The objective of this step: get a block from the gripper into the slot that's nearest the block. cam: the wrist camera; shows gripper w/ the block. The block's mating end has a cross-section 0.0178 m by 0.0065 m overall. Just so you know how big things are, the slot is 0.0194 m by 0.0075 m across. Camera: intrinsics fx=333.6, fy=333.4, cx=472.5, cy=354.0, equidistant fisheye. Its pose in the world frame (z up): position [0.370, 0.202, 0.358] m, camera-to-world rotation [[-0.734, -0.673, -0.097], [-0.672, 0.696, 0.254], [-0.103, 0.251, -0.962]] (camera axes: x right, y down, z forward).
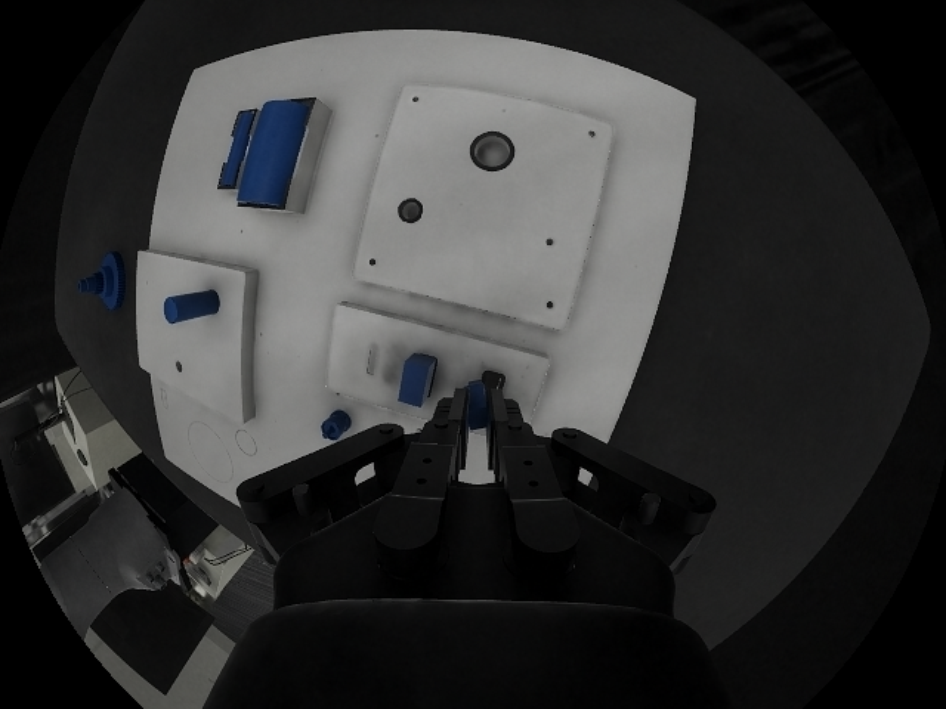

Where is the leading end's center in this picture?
(478, 396)
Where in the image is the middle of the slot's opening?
(489, 393)
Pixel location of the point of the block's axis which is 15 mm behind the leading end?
(478, 408)
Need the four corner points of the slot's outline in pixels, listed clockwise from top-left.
(487, 374), (501, 378), (491, 411), (477, 408)
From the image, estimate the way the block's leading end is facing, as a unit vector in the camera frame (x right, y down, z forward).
[0.02, -0.25, 0.97]
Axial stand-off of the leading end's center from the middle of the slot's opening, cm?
0.28 cm
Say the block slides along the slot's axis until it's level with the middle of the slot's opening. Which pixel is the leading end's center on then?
(479, 394)
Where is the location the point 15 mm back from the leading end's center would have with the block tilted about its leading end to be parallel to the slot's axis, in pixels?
(475, 408)
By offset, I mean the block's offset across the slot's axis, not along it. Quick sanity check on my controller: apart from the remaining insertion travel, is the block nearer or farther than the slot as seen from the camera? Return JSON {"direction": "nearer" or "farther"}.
{"direction": "farther"}
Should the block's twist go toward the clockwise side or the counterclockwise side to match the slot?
clockwise
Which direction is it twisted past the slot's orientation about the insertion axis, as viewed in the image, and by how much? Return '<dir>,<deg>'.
counterclockwise,27.0
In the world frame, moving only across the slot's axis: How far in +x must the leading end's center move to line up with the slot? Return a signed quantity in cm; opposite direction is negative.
-0.33
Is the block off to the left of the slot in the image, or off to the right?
It's off to the left.
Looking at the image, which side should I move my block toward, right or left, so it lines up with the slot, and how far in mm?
Right, 5.1 mm
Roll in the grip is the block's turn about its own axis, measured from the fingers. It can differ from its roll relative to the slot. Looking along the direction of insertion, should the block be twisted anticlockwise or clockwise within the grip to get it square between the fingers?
clockwise
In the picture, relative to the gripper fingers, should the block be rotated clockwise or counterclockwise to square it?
It should be rotated clockwise.
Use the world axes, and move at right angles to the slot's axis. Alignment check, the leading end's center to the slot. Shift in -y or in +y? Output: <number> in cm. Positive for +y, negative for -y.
-0.43
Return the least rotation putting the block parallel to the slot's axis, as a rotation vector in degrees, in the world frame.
[-3, 3, 0]
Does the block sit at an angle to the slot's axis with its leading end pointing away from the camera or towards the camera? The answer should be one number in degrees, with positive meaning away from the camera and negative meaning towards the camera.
1.1
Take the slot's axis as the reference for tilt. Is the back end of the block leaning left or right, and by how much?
Right, 4.5°
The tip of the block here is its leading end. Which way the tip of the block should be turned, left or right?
It should be turned to the right.
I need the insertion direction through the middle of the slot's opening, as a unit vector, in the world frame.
[0.00, 0.00, -1.00]
